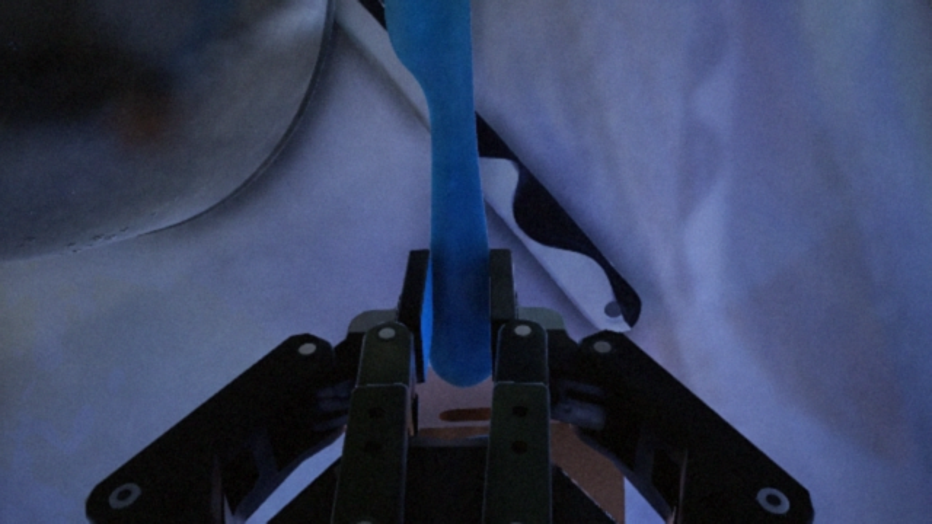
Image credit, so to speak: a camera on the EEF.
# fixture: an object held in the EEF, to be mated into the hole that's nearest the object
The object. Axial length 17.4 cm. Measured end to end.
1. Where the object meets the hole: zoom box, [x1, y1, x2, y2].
[300, 164, 660, 524]
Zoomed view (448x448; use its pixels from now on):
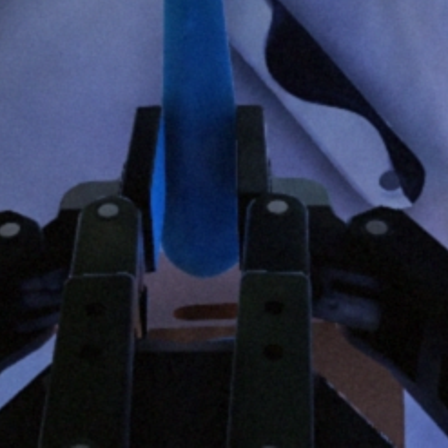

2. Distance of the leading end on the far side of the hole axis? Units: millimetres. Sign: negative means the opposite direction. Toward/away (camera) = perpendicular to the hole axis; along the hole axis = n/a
1

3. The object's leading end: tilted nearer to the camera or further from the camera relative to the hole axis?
Further

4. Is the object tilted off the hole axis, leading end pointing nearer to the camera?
No

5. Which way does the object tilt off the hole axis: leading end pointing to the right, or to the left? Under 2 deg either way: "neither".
neither

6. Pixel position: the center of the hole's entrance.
(219, 311)

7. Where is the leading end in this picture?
(205, 277)

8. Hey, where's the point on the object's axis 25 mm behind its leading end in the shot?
(201, 186)

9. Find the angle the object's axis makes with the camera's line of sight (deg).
65.2 deg

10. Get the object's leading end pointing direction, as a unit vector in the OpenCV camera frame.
[0.04, 0.97, 0.24]

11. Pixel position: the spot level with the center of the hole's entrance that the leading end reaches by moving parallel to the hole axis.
(207, 311)

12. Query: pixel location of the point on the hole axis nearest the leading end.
(217, 277)

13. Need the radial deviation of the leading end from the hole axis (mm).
3 mm
